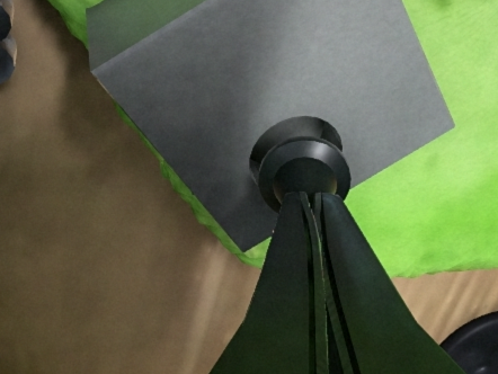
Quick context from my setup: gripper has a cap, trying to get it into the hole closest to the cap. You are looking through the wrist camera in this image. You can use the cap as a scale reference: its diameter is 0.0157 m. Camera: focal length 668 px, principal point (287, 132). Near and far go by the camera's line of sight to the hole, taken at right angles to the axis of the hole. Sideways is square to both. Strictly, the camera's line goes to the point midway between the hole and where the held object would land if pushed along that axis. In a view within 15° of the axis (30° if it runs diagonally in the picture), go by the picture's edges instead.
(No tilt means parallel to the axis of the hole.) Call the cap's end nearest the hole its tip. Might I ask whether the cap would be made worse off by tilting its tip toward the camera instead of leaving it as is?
No
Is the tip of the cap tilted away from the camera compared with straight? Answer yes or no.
yes
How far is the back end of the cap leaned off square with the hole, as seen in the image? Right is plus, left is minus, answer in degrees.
-12°
